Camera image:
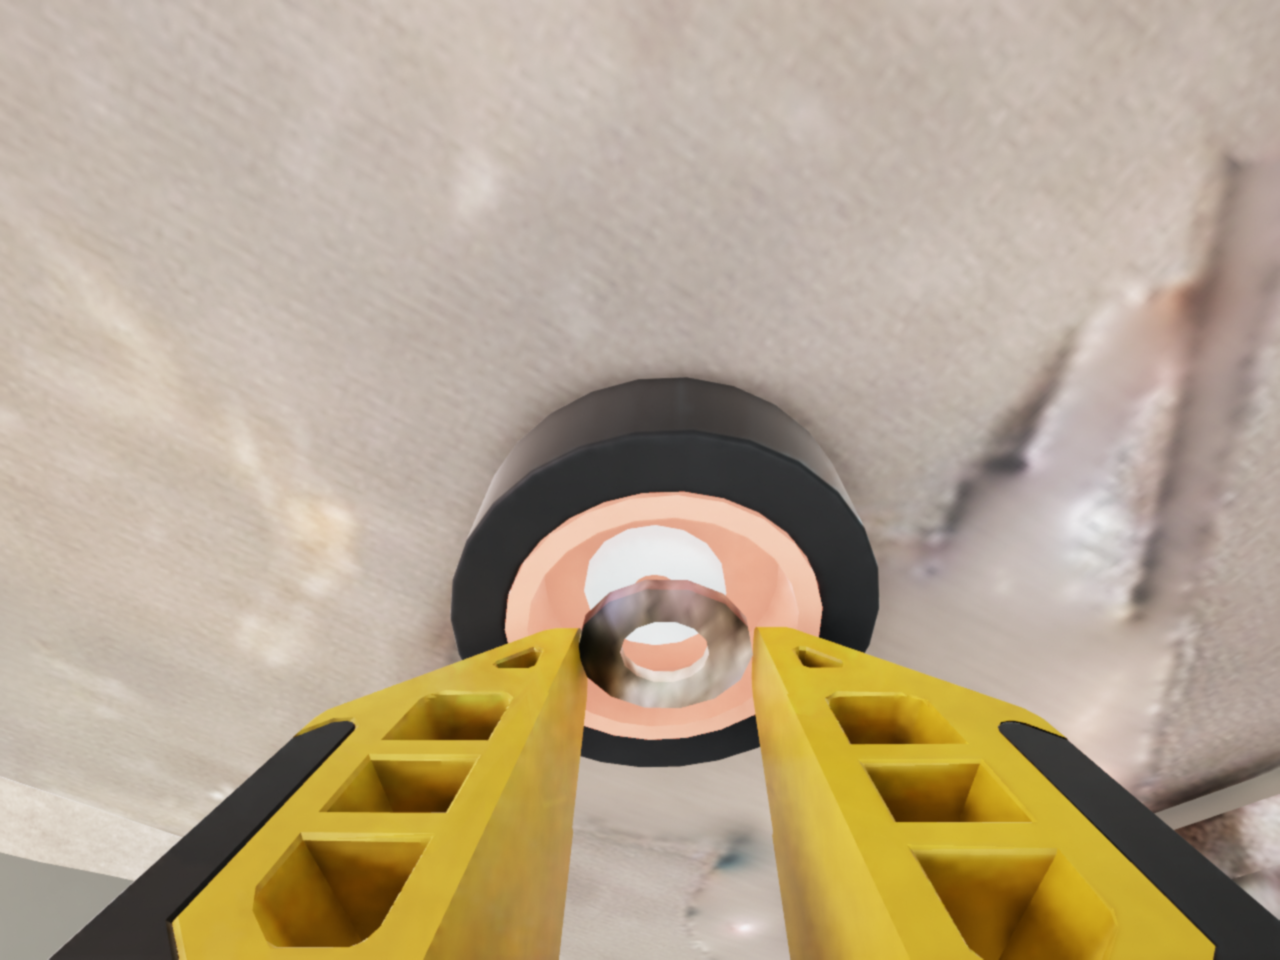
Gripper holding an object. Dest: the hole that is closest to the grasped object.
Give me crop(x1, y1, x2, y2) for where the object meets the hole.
crop(310, 290, 840, 820)
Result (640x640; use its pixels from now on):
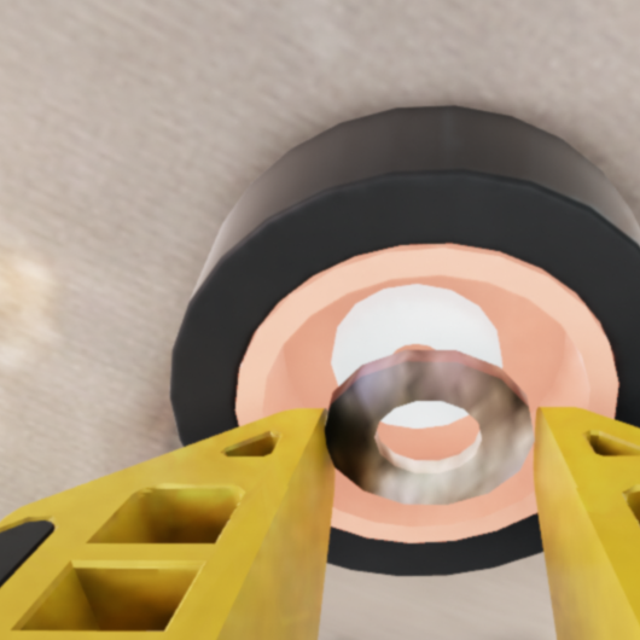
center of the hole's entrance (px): [422, 415]
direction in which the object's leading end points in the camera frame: [0.03, -0.54, 0.84]
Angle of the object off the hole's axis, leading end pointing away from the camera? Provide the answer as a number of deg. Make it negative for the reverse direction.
-1
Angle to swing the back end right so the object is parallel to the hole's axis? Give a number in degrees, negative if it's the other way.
1
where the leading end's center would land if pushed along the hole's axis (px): [427, 405]
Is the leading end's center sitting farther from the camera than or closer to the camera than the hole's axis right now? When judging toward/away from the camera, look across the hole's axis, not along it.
closer
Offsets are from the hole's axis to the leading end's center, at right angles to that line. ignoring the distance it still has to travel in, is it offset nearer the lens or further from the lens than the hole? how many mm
nearer the lens, 1.8 mm
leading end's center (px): [428, 426]
